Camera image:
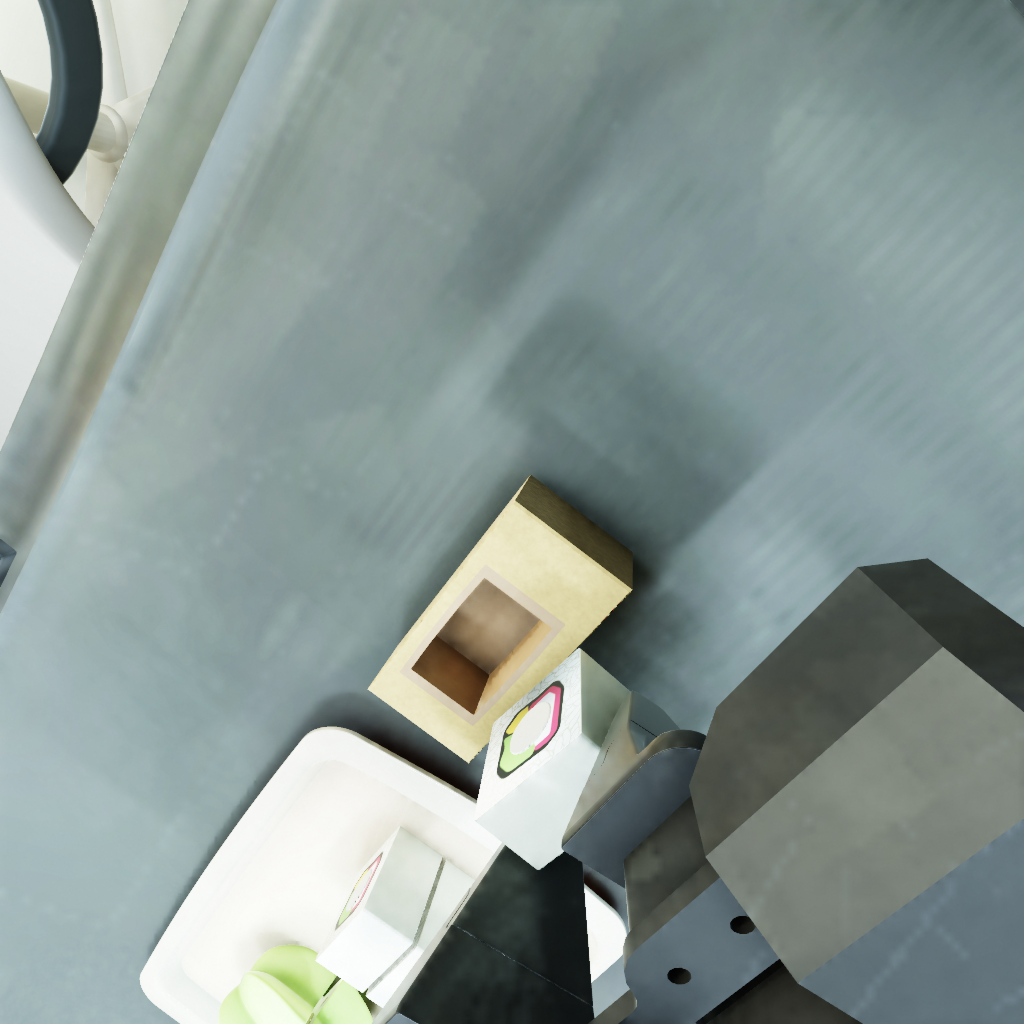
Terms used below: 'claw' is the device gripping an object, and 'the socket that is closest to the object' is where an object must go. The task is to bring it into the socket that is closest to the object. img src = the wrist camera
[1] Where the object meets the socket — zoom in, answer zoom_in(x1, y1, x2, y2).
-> zoom_in(370, 420, 860, 910)
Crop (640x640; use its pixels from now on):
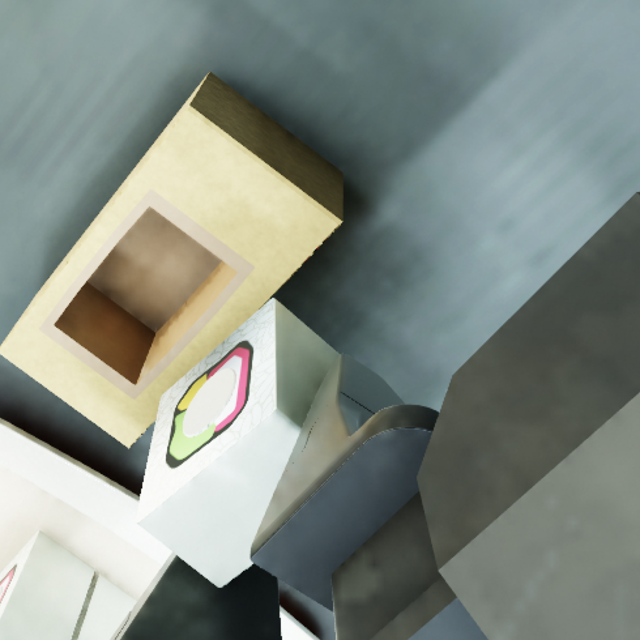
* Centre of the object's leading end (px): (250, 376)
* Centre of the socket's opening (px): (142, 299)
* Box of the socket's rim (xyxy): [51, 204, 239, 386]
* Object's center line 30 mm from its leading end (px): (246, 474)
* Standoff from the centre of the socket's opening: 3.5 mm
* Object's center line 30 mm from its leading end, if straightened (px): (233, 473)
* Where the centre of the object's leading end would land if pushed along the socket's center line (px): (252, 367)

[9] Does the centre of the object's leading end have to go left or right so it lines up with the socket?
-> Left

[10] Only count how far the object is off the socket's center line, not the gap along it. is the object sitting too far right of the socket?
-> yes

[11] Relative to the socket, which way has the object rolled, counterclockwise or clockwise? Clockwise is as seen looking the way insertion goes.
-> Clockwise

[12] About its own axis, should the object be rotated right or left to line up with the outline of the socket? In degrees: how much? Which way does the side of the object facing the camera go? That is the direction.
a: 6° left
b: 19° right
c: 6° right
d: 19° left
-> a

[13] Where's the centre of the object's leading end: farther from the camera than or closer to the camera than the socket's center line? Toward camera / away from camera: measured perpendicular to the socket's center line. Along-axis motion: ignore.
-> Farther

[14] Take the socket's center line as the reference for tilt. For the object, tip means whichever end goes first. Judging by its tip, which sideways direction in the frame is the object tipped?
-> Left

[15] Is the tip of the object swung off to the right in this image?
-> No.

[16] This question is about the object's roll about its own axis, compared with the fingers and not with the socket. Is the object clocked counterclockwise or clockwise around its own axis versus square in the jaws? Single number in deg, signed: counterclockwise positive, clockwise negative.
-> -8
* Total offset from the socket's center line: 29.7 mm
